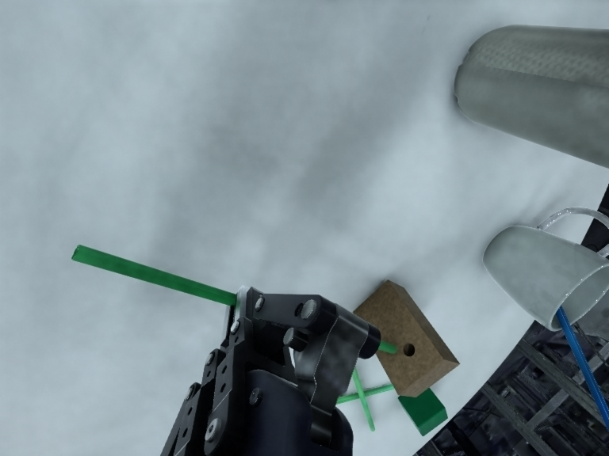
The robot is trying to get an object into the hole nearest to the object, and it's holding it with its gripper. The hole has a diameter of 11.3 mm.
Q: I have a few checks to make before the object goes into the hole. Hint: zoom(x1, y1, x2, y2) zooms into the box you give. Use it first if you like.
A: zoom(340, 320, 440, 420)
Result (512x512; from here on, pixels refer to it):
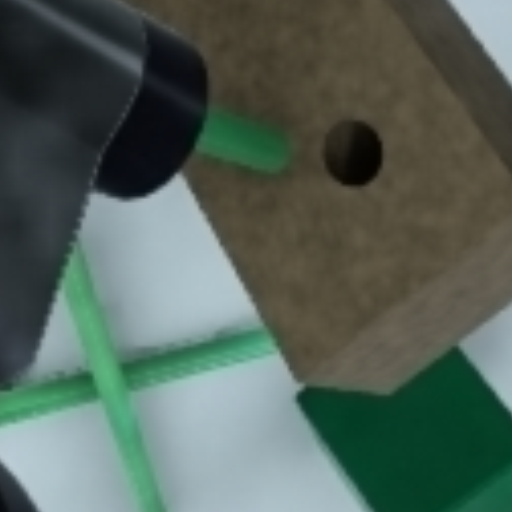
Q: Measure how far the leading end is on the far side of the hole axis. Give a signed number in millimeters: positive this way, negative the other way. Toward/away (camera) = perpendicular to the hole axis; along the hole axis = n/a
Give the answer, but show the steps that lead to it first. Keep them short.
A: Leading end at [271, 150], hole at [352, 152]
Gap along the axis ≈ 9.9 mm
Pushed straight in, it lands at [301, 158]
Its miss has a component of 49.3 px away from the camera
Scale that way ≈ 5.3 px/mm
Offset = 49.3 / 5.3 = 9.3 mm
So: 9.3
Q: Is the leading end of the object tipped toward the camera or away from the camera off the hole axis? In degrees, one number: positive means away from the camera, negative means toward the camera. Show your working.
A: If it were straight, the object would be seen about 32° from end-on
It's seen about 32° from end-on
Its rear end leans 32 - 32 = 0°
So: 0
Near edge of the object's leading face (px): [290, 155]
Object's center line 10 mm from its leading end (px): [239, 140]
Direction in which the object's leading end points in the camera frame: [0.70, 0.38, 0.60]
